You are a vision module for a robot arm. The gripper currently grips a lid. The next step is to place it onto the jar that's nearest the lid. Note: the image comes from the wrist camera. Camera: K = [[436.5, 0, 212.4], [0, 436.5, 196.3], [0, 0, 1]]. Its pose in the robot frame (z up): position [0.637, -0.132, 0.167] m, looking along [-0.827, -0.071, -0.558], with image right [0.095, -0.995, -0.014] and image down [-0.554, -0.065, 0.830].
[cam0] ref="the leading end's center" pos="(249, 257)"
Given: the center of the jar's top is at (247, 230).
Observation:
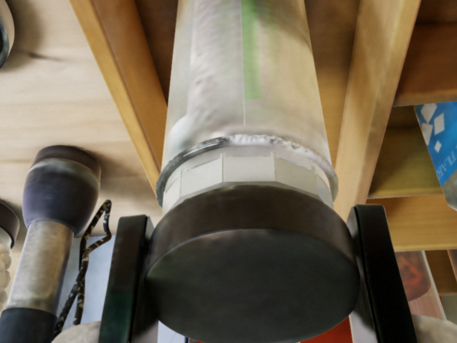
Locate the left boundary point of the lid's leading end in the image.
(150, 260)
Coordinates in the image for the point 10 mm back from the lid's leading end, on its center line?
(251, 291)
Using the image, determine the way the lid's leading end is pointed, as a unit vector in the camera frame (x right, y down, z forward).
[0.02, -0.71, 0.71]
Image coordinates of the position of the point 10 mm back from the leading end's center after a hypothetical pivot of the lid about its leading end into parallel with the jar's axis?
(250, 295)
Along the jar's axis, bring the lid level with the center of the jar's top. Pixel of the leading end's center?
(248, 231)
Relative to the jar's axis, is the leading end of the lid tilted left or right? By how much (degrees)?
0°
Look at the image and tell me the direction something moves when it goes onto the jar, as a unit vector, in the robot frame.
[0.00, 0.00, -1.00]
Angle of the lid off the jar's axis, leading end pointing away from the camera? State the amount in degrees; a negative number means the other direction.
11
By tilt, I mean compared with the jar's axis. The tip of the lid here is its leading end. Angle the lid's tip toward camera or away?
toward
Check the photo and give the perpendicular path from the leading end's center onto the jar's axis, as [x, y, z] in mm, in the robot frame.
[0.6, 0.5, 0.0]
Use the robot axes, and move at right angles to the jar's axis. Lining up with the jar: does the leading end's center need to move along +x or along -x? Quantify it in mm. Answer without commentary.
+x, 0.6 mm
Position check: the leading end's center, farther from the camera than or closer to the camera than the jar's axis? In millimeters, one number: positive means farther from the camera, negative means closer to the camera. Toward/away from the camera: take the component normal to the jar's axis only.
0.7
